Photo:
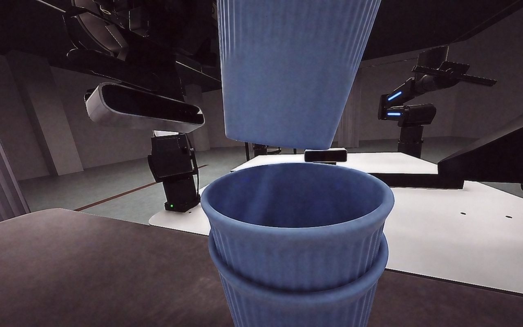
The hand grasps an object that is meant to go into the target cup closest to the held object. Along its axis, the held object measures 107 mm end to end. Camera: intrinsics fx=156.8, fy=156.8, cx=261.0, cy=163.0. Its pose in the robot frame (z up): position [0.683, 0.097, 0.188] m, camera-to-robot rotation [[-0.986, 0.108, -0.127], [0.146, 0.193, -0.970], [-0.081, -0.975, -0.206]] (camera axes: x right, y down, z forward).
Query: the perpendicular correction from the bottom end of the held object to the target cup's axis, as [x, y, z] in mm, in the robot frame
[-1.3, 13.3, 0.0]

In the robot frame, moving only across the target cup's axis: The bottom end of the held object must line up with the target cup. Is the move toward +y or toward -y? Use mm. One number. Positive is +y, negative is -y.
13

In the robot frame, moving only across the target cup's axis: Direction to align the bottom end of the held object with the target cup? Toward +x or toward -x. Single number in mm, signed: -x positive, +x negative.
1

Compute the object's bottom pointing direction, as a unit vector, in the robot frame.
[0.19, -0.02, -0.98]

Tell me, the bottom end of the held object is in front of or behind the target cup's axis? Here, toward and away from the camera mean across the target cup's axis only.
Behind

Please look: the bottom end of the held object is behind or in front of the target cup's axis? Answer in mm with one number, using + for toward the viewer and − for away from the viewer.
-13

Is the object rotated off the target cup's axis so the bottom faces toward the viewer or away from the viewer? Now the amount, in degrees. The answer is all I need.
2° toward

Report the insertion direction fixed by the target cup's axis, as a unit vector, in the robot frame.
[0.00, 0.00, -1.00]

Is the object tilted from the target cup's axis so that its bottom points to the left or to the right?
Left

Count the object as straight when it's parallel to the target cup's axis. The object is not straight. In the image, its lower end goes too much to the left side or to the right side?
left
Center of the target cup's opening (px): (287, 180)
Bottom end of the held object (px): (276, 142)
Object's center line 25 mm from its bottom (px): (282, 95)
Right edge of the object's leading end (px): (327, 149)
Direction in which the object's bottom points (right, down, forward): [-0.11, 0.97, 0.19]
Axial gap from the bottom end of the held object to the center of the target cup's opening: 18 mm
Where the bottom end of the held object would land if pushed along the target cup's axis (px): (278, 173)
